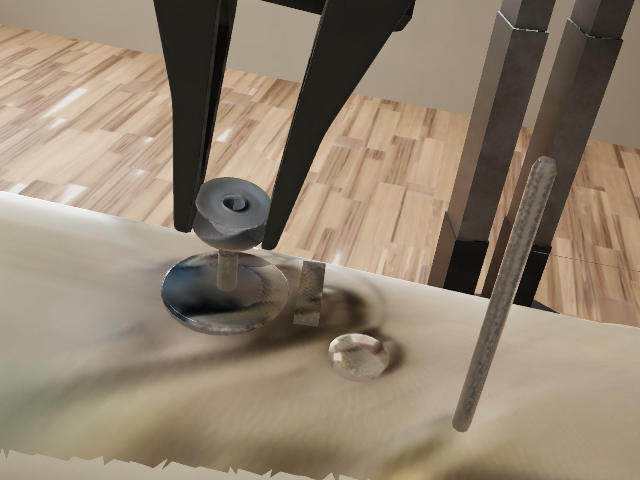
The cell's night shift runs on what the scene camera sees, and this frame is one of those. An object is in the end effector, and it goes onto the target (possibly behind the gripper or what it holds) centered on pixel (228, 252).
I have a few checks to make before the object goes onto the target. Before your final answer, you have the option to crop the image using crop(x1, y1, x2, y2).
crop(170, 170, 290, 290)
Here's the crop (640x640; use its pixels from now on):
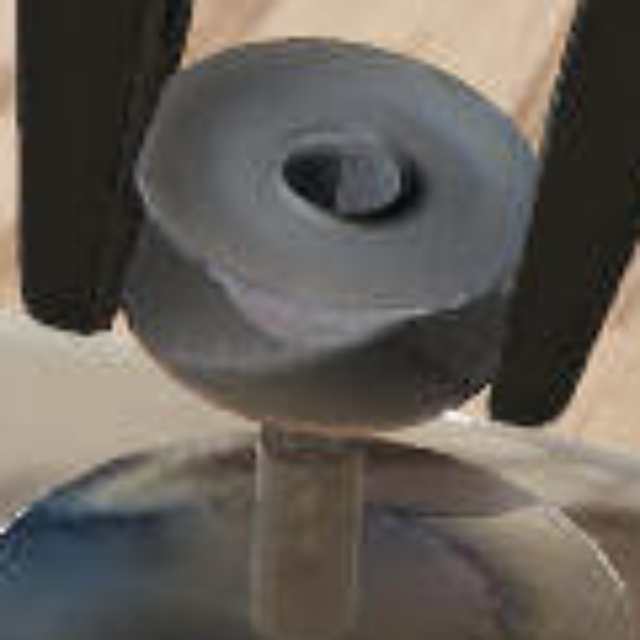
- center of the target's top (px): [311, 437]
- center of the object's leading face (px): [318, 293]
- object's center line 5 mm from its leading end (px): [331, 221]
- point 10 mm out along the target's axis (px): [319, 278]
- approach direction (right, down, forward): [-0.11, 0.83, 0.55]
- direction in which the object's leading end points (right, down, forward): [-0.22, 0.71, 0.66]
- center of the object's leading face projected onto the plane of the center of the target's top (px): [311, 428]

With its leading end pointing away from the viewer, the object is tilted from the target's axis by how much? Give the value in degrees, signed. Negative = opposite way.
+9.6

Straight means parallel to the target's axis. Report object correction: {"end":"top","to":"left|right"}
{"end":"top","to":"left"}

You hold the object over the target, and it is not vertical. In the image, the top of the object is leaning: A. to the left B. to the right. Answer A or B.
B

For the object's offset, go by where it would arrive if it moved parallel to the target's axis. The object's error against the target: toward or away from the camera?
Away

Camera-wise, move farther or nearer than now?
Nearer
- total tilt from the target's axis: 11.1°
